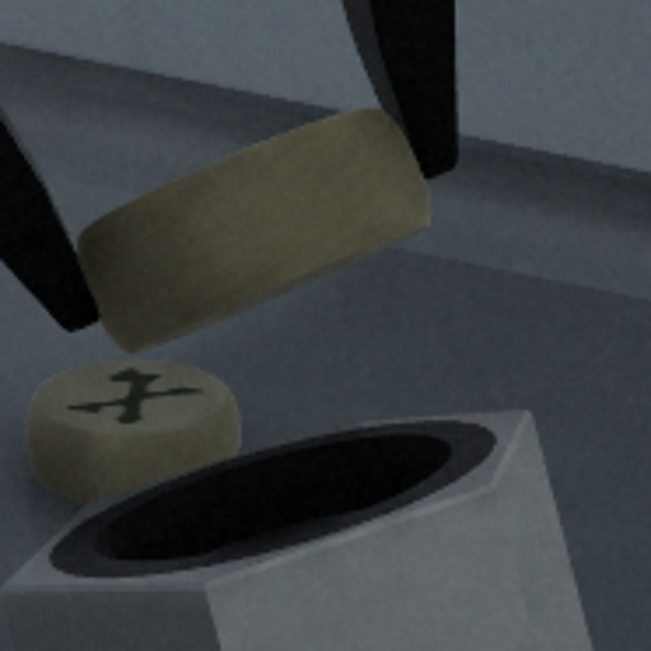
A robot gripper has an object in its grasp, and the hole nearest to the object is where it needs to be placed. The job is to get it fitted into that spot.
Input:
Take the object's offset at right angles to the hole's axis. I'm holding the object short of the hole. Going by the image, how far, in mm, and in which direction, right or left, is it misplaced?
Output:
6.2 mm, right

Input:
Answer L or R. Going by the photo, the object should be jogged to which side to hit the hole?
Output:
L

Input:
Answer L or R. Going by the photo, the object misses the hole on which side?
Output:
R

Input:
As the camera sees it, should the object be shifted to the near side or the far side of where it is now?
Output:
the near side

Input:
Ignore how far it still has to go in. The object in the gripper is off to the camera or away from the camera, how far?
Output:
Away from the camera, 2.8 mm.

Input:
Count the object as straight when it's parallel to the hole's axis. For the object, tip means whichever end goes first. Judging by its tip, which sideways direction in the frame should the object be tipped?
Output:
Left

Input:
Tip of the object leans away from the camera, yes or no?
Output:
No

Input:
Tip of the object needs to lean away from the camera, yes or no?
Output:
Yes
